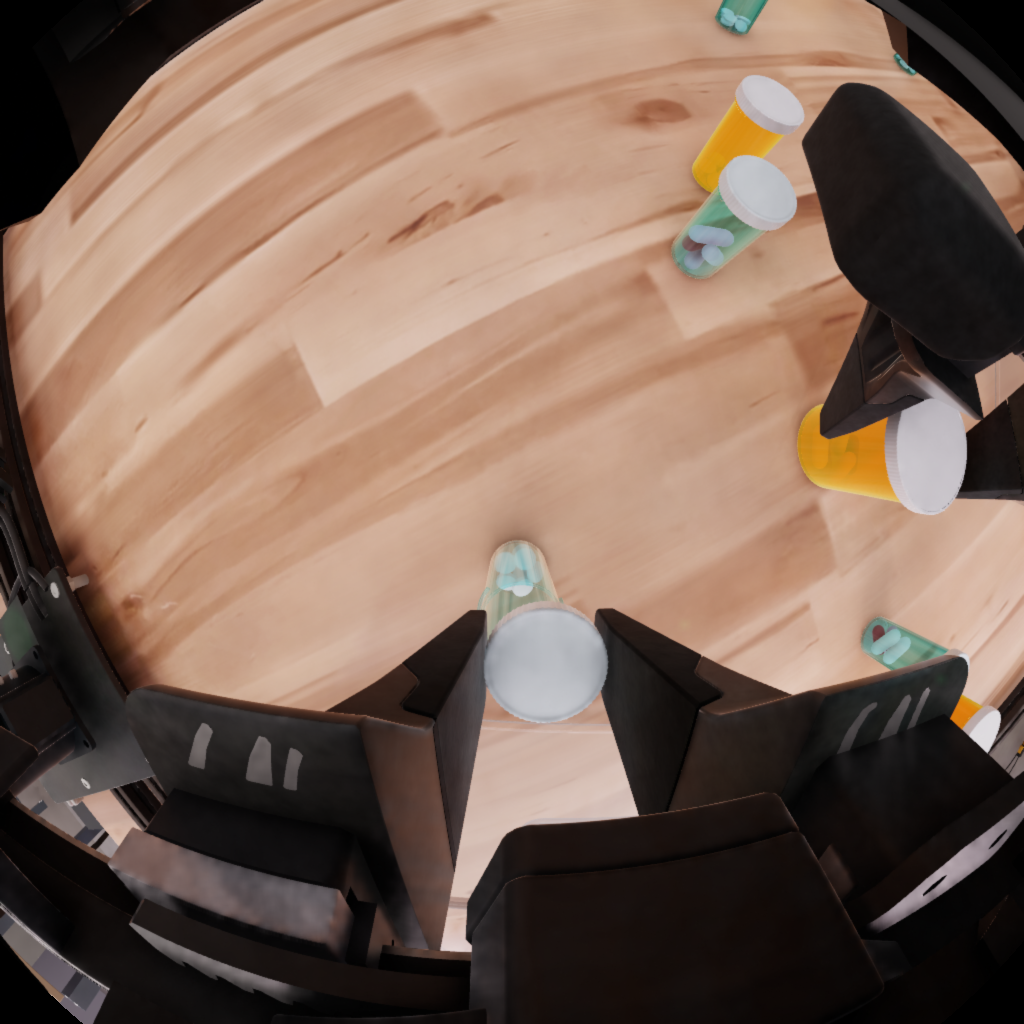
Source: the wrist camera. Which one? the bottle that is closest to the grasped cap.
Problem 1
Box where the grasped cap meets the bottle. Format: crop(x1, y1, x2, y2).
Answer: crop(430, 510, 660, 740)
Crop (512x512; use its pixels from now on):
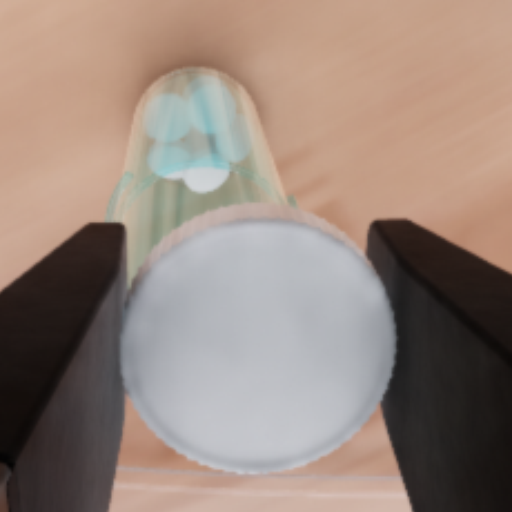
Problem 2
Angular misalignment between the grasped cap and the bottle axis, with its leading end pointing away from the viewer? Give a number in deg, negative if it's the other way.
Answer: 6
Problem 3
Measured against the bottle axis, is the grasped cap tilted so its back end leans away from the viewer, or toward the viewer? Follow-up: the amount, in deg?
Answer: Toward, 6 degrees
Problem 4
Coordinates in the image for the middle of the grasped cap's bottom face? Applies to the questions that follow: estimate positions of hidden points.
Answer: (255, 329)
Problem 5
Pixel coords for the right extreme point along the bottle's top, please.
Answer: (298, 238)
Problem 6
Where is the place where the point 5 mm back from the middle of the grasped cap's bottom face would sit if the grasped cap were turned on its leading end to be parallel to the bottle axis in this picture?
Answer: (258, 352)
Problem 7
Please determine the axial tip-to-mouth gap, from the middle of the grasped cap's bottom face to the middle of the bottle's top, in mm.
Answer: 24.0 mm
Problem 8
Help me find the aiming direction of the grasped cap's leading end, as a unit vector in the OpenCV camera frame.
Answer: [0.01, -0.02, 1.00]
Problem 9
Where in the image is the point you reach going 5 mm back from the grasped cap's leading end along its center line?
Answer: (257, 346)
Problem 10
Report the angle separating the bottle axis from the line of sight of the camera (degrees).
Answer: 21 degrees
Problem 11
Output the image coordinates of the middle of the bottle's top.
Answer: (203, 250)
